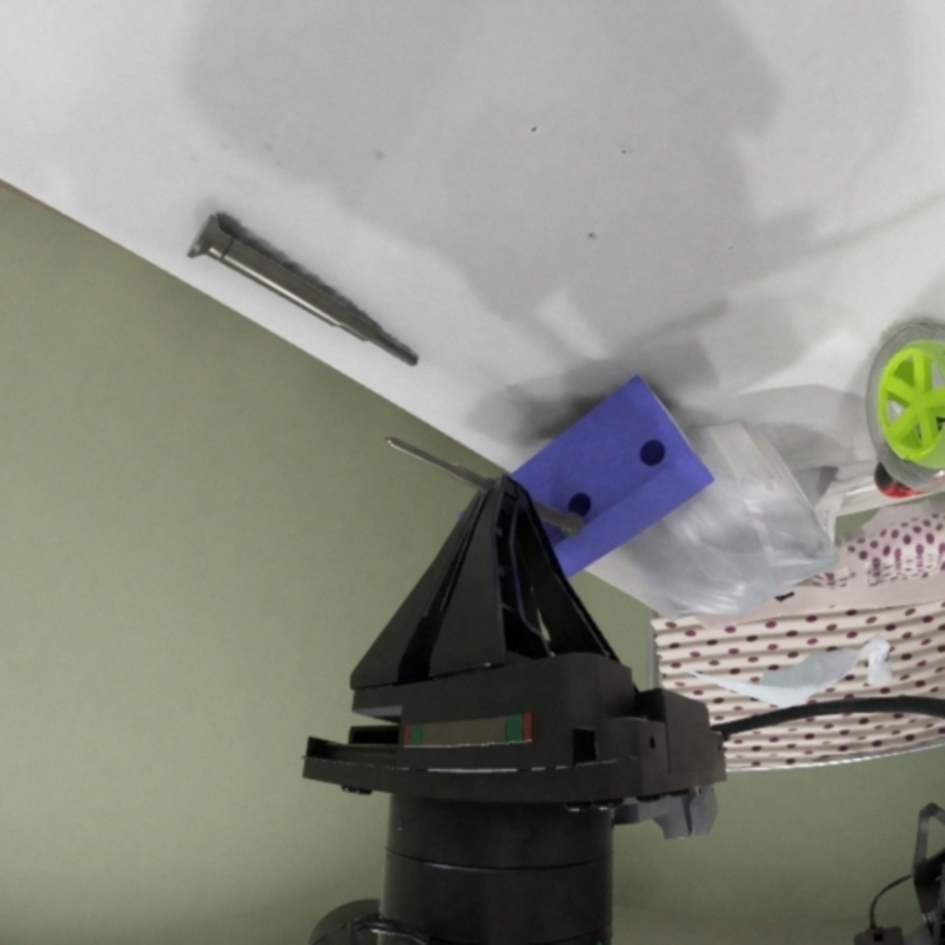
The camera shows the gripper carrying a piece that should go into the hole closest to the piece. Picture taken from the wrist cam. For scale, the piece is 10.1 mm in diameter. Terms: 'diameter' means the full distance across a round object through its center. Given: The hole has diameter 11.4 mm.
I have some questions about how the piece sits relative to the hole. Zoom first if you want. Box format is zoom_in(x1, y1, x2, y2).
zoom_in(510, 460, 660, 610)
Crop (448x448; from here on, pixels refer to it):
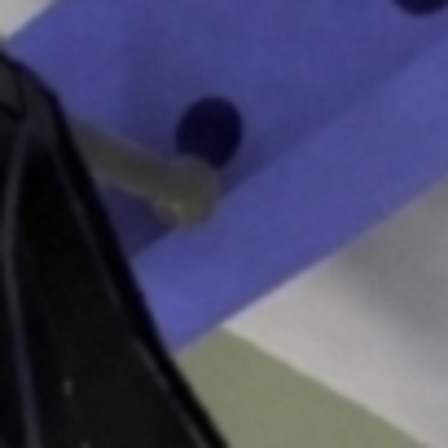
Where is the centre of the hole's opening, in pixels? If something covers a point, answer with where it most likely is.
(208, 134)
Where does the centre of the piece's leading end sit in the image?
(191, 195)
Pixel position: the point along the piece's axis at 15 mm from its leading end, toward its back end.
(134, 168)
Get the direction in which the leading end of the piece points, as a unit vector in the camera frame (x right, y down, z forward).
[0.67, 0.32, 0.67]
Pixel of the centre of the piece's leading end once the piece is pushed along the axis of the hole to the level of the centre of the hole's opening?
(195, 197)
